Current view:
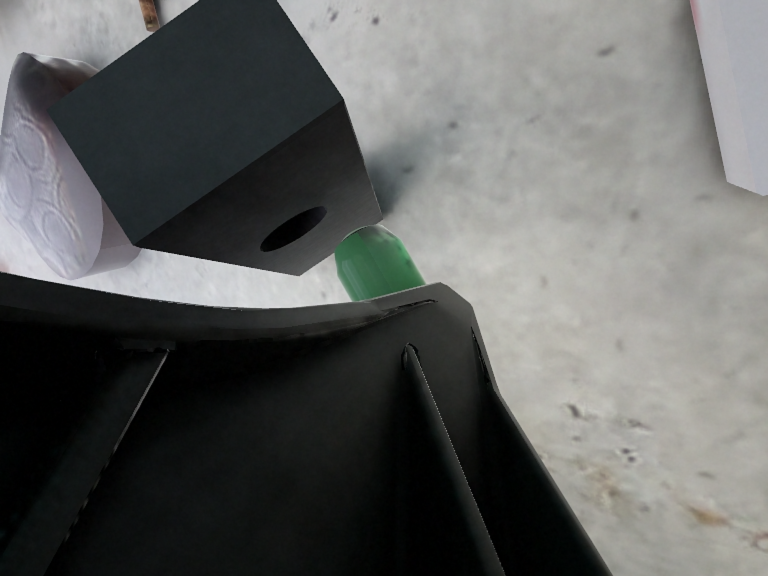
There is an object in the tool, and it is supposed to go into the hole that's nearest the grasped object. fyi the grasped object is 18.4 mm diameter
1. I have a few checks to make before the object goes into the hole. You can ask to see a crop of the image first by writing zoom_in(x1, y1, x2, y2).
zoom_in(220, 110, 460, 350)
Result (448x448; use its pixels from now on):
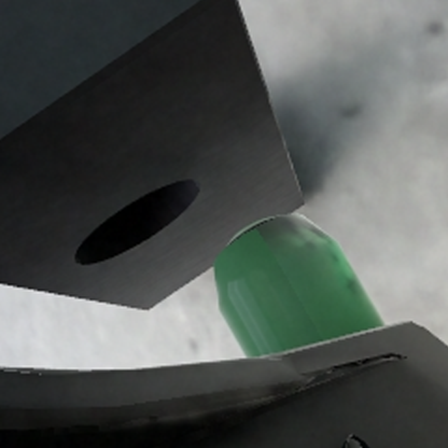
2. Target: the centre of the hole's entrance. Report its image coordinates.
(139, 223)
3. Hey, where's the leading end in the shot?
(251, 230)
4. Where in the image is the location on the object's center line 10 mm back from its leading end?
(288, 293)
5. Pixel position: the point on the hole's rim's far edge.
(152, 236)
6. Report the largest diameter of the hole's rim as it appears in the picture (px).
147
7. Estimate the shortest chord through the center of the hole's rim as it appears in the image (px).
40
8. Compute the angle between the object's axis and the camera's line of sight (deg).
73
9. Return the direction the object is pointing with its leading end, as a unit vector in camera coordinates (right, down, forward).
[-0.49, -0.86, 0.16]
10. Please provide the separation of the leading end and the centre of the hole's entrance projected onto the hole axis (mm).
10
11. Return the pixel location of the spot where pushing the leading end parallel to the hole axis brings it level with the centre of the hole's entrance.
(213, 173)
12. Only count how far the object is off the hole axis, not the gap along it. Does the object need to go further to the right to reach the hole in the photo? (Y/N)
N
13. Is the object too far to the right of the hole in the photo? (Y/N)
Y
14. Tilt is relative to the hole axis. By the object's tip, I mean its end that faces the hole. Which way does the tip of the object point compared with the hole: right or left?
Right
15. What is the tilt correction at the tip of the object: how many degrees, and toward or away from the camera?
6° toward the camera
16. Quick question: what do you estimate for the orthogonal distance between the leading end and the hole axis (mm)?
12
